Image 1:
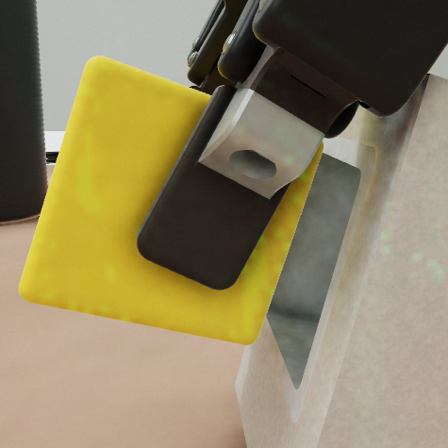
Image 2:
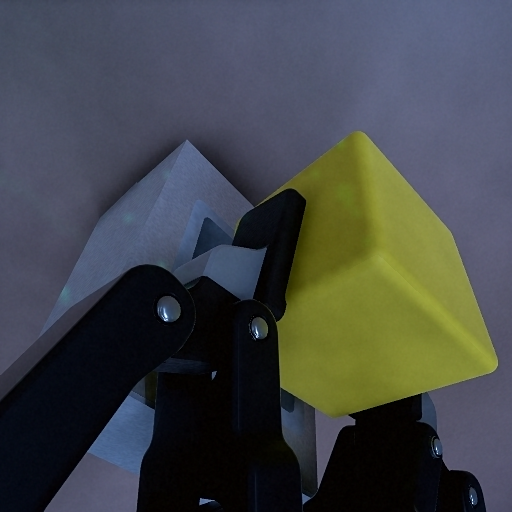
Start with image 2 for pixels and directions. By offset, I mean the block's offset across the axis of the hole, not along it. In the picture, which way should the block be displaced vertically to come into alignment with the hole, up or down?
Up

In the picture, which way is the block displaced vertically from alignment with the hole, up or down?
Down

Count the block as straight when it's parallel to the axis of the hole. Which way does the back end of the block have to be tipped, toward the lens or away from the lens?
Away from the lens

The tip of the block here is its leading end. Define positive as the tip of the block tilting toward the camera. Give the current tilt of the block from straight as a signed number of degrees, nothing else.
-5.9
